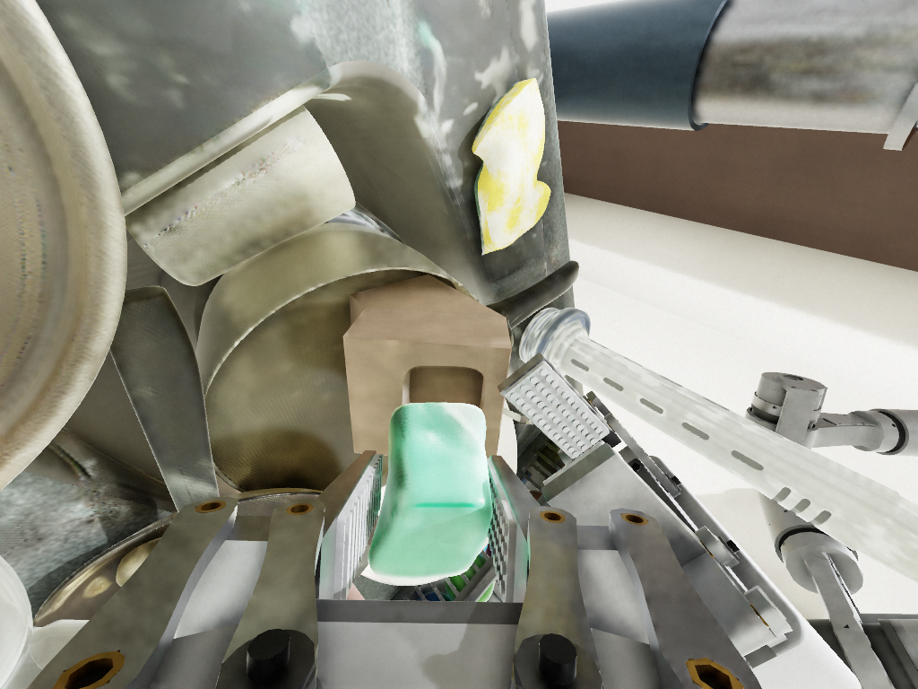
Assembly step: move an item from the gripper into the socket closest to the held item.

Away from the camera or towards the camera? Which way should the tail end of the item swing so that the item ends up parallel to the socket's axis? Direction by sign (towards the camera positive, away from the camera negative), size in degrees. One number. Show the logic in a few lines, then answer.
Leading end at [436, 444]
30 mm back along its center line: [432, 508]
If it were straight, that would be at [427, 504]
The difference has a component of 3.3 px away from the camera
At about 1.94 px/mm, that's 3.3 / 1.94 = 1.7 mm
Its tail end leans asin(1.7 / 30) = 3° that way, so its leading end points towards the camera
So: 3
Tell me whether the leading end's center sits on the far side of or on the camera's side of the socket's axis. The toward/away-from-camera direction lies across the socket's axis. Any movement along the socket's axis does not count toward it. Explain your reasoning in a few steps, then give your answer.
Leading end at [436, 444], socket at [442, 406]
Gap along the axis ≈ 29.4 mm
Pushed straight in, it lands at [442, 403]
Its miss has a component of 2.7 px towards the camera
Scale that way ≈ 1.63 px/mm
Offset = 2.7 / 1.63 = 1.7 mm
So: camera's side
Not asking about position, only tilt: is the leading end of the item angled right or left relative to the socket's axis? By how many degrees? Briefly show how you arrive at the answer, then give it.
Leading end at [436, 444]
30 mm back along its center line: [432, 508]
If it were straight, that would be at [427, 504]
The difference has a component of 5.2 px right
At about 2.83 px/mm, that's 5.2 / 2.83 = 1.8 mm
Its tail end leans asin(1.8 / 30) = 3° that way, so its leading end points left
So: 3° left
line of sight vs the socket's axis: 37°
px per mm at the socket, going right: 2.0
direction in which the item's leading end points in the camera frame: [-0.01, -0.51, 0.86]
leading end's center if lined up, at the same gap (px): [436, 447]
